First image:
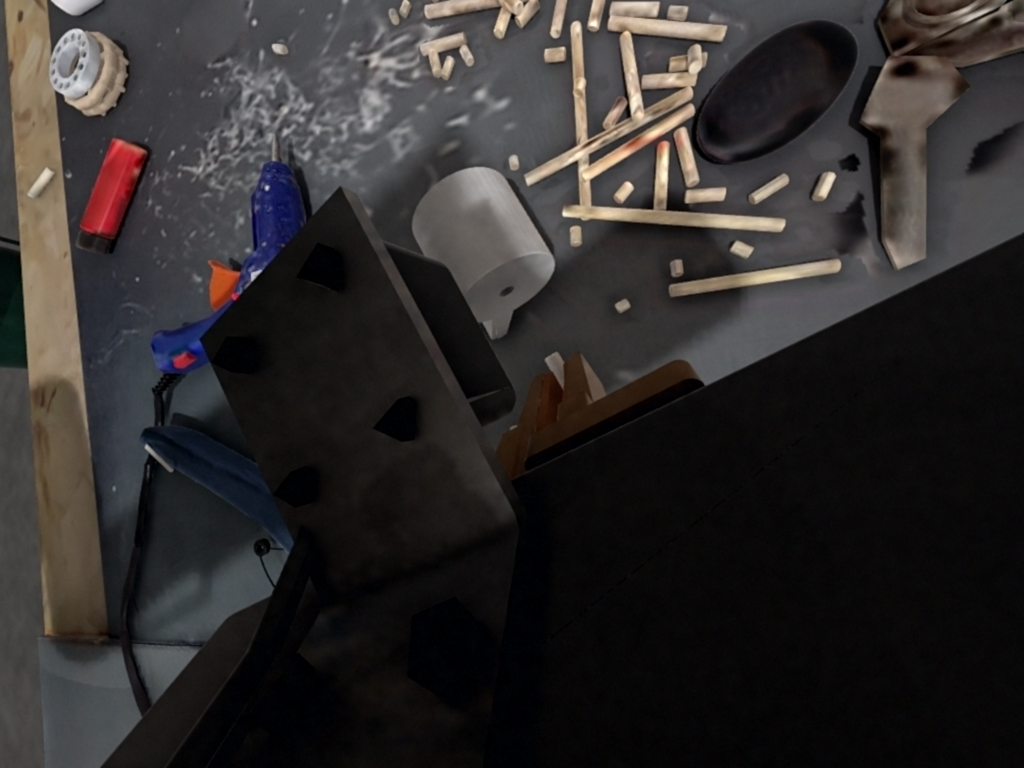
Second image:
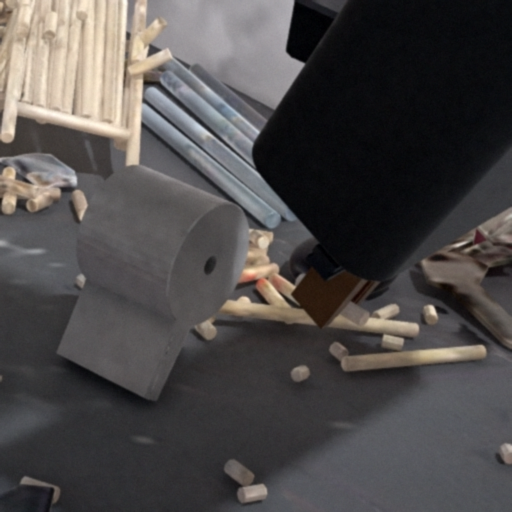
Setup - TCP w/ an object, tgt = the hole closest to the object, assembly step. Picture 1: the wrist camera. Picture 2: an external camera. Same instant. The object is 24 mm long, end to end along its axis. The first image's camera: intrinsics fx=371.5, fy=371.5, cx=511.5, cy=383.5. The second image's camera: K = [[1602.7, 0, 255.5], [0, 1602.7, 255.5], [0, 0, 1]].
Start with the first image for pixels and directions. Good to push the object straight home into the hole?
Not yet. Swing the object's back end 7° toward the camera, pivoting on its leading end. Move the object 2.2 mm left and 6.1 mm away from the camera. Then guide it straight in.
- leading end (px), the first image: (551, 355)
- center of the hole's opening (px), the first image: (506, 291)
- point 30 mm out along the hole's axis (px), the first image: (548, 364)
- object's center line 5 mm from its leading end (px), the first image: (558, 369)
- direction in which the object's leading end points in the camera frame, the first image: [-0.50, -0.87, 0.06]
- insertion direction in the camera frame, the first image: [-0.47, -0.86, 0.19]
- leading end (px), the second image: (299, 280)
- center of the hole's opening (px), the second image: (210, 265)
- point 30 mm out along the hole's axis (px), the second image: (292, 302)
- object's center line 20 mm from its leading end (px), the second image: (355, 313)
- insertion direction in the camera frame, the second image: [-0.80, -0.34, 0.49]
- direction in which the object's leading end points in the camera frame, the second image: [-0.77, -0.46, 0.45]
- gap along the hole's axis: 29.1 mm
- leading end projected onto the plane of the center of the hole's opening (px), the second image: (219, 245)
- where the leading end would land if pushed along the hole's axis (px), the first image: (508, 281)

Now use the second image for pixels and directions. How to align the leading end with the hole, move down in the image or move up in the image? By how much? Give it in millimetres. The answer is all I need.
down, 6.5 mm
